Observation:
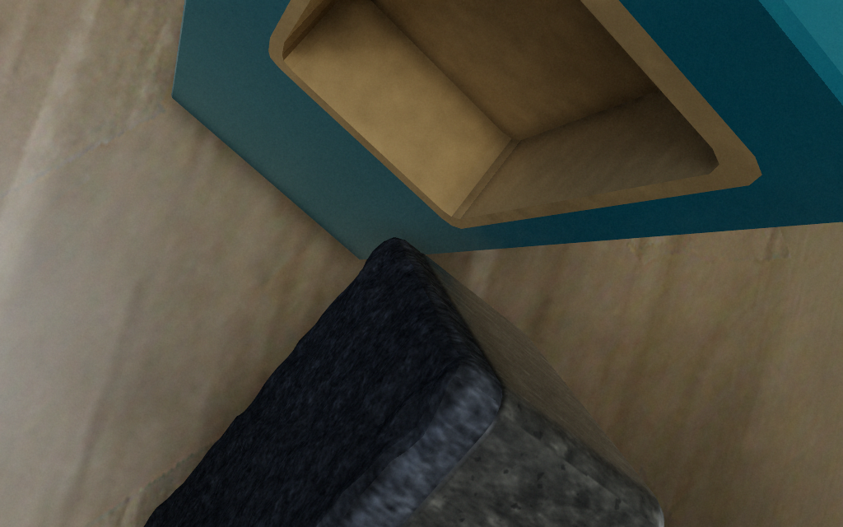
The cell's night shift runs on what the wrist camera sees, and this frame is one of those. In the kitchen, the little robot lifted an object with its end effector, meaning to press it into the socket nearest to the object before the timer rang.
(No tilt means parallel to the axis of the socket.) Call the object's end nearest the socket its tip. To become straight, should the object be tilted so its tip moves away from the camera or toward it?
It should be tilted so its tip moves away from the camera.
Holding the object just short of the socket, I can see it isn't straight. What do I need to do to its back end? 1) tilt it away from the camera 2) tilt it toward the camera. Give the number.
2
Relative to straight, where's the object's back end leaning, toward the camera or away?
It's leaning away from the camera.
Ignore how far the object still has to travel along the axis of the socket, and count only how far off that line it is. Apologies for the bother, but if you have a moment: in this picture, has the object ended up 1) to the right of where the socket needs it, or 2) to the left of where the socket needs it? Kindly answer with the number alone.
1
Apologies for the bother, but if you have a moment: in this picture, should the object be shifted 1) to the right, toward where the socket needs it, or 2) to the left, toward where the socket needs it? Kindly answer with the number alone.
2
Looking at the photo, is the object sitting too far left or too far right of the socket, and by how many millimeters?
Too far right, 24 mm
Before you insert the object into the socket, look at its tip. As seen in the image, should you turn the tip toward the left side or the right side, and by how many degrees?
The left side, 3 degrees
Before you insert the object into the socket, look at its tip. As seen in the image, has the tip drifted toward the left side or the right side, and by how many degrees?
The right side, 3 degrees
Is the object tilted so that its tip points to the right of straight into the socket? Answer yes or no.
yes
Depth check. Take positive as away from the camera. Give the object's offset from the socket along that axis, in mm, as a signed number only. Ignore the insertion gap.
+17
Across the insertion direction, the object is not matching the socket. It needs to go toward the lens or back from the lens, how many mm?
Toward the lens, 17 mm.
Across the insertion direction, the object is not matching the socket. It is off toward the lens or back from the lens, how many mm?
Back from the lens, 17 mm.
